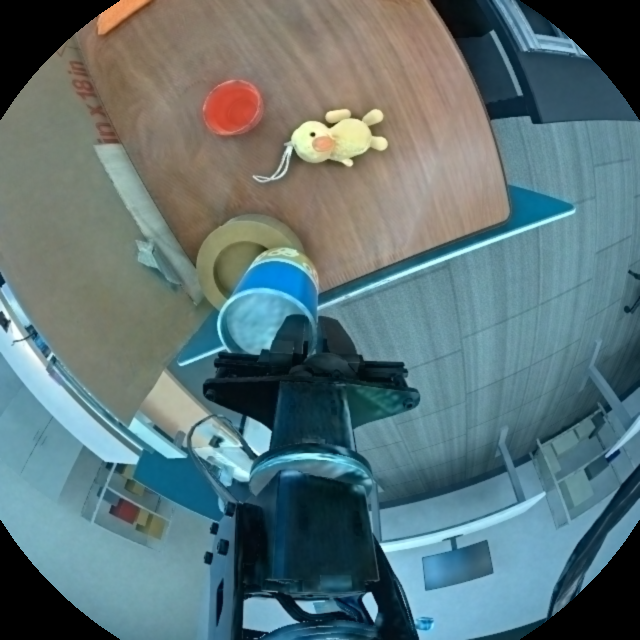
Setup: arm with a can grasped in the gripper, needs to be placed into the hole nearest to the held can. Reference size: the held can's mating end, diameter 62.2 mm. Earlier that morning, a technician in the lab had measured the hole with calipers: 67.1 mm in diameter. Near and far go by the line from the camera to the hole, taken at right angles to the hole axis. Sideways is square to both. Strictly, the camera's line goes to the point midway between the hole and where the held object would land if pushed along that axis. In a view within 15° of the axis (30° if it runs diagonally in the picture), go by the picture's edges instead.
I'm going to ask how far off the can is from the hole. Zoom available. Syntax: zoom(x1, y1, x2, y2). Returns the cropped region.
zoom(130, 110, 410, 390)
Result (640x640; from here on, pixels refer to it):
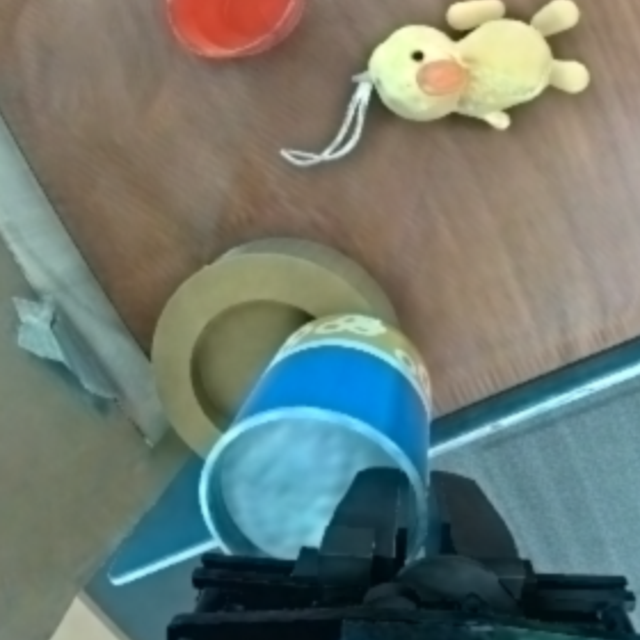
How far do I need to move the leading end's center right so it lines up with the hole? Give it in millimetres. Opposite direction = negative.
-30
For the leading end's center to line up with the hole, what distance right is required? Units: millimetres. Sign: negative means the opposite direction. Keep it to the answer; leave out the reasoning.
-30
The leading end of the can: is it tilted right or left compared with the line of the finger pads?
Right
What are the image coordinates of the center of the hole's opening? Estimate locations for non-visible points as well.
(268, 381)
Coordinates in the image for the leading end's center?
(350, 390)
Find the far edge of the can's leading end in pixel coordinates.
(318, 451)
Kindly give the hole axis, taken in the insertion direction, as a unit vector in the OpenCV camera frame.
[0.03, -0.56, 0.83]
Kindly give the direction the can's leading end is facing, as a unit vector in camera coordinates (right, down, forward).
[0.02, -0.56, 0.83]
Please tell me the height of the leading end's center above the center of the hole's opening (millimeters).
3 mm
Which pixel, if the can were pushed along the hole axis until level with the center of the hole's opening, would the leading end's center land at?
(351, 387)
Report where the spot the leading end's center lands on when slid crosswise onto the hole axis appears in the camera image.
(266, 384)
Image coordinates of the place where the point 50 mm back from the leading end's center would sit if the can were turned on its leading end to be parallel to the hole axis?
(326, 460)
